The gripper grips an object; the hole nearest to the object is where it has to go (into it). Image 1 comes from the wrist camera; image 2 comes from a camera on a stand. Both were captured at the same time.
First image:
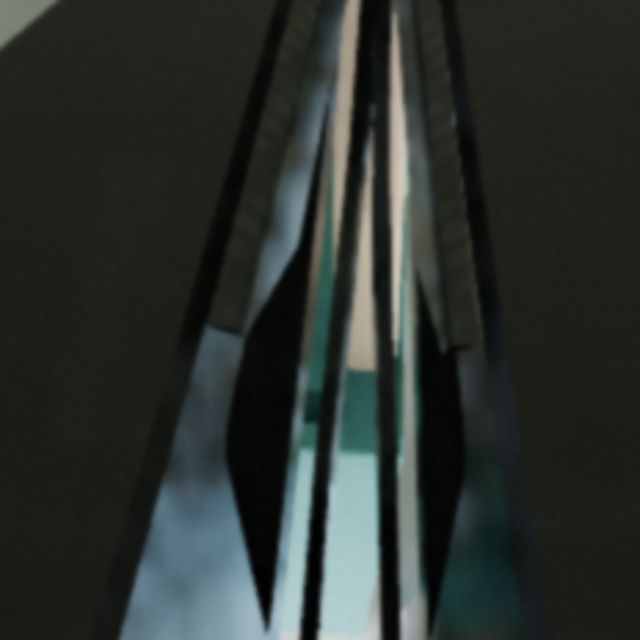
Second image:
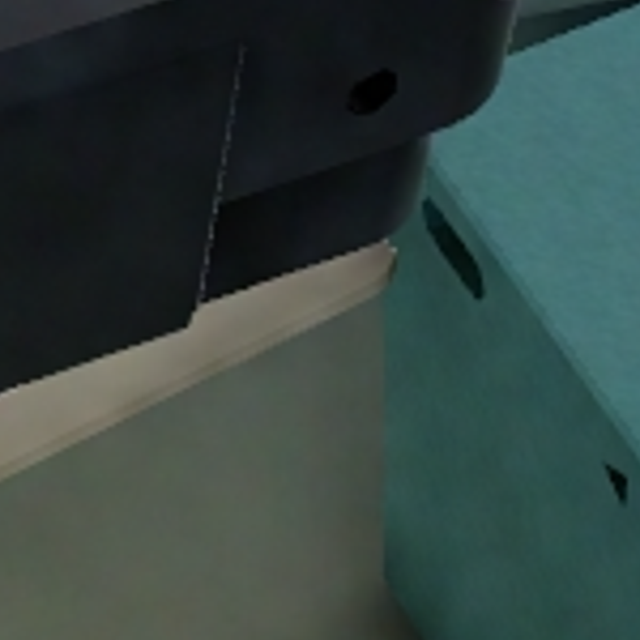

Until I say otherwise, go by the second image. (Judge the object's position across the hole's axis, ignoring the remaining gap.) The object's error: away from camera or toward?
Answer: Away from the camera.

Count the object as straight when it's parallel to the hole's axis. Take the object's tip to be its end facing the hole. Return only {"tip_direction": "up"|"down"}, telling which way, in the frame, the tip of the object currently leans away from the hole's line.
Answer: {"tip_direction": "up"}

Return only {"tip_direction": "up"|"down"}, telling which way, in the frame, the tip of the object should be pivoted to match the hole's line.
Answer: {"tip_direction": "down"}

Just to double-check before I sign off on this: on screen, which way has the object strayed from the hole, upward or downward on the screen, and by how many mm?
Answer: Upward, 1.7 mm
